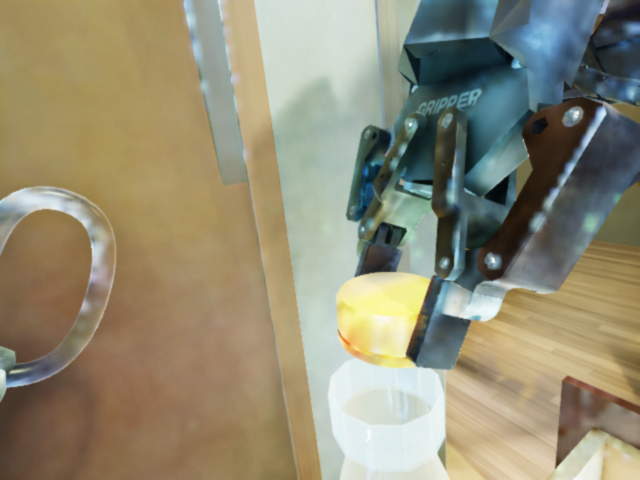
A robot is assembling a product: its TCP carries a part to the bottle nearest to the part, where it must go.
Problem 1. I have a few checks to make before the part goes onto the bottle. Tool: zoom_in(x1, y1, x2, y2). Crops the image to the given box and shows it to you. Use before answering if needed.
zoom_in(260, 220, 490, 450)
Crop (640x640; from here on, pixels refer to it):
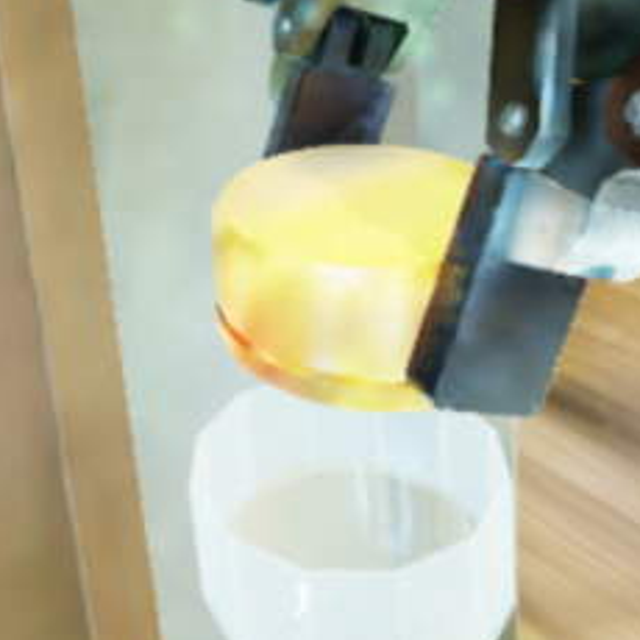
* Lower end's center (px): (368, 322)
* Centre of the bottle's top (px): (344, 457)
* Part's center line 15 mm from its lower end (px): (365, 244)
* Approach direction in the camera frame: [0.11, 0.96, 0.27]
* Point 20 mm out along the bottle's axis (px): (335, 342)
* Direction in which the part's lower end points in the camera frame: [0.08, 0.96, 0.26]
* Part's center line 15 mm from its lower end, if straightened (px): (363, 245)
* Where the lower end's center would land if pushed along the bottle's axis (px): (370, 352)

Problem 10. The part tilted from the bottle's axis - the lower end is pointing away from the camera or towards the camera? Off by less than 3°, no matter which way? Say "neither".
neither

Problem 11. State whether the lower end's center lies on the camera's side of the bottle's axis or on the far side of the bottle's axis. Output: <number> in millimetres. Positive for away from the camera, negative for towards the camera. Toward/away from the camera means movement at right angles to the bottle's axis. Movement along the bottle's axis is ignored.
27.9

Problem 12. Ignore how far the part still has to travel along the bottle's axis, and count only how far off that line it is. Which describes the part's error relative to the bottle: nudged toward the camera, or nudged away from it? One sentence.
It's nudged away from the camera.

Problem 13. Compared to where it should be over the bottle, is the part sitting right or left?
right

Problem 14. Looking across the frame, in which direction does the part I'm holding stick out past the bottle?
To the right.
